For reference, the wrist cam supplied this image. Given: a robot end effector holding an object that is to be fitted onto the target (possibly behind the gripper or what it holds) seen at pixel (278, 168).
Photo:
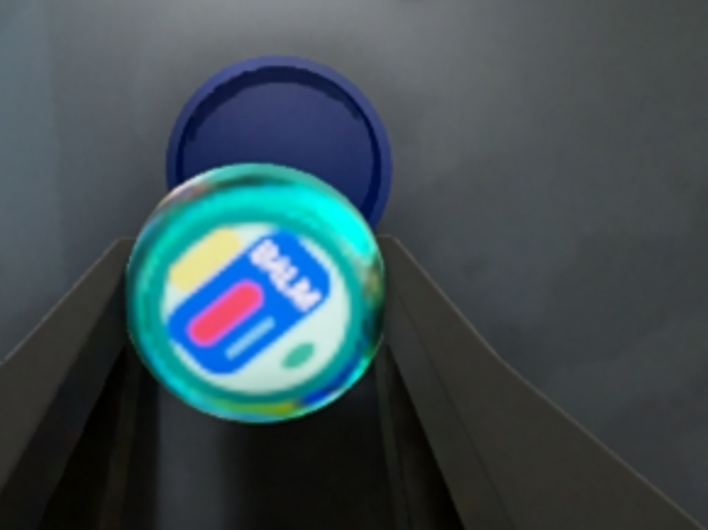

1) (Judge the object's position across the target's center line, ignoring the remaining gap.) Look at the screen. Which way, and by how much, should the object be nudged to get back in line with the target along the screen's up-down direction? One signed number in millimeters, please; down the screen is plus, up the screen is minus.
-15.1 mm
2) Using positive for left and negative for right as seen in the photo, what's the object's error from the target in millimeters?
+3.4 mm
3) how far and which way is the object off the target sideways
3.4 mm left
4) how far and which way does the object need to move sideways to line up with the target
3.4 mm right
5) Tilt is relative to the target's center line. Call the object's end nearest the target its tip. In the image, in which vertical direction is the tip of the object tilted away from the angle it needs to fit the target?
Up
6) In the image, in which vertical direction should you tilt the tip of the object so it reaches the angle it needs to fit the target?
Down
